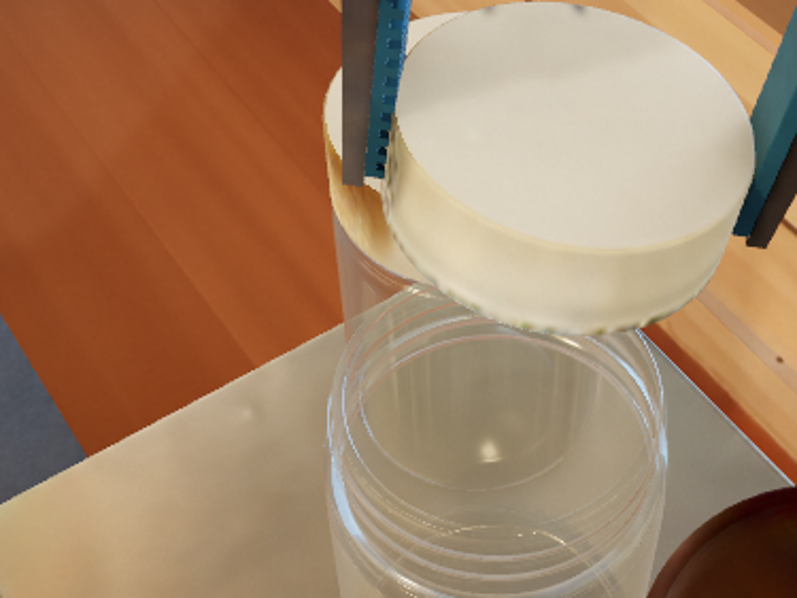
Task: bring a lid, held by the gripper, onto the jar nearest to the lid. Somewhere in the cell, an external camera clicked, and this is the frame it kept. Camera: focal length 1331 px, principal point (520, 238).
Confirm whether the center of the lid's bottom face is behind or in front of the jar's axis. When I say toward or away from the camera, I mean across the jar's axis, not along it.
Behind
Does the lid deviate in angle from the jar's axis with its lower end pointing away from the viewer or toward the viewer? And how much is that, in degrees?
Toward, 2 degrees
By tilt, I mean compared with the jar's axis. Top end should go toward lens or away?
toward
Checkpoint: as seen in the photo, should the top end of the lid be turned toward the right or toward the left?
left
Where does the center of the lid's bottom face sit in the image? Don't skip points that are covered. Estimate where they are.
(554, 201)
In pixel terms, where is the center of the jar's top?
(498, 390)
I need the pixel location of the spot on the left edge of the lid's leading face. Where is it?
(381, 176)
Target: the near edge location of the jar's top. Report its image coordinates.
(488, 539)
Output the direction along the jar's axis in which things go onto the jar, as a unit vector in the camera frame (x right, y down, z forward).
[-0.03, 0.67, 0.74]
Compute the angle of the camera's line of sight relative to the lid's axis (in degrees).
46 degrees
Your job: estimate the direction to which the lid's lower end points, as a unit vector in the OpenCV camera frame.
[-0.15, 0.68, 0.72]
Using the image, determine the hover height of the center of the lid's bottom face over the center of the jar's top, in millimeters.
13.3 mm
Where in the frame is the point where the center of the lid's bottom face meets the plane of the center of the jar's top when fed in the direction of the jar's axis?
(551, 251)
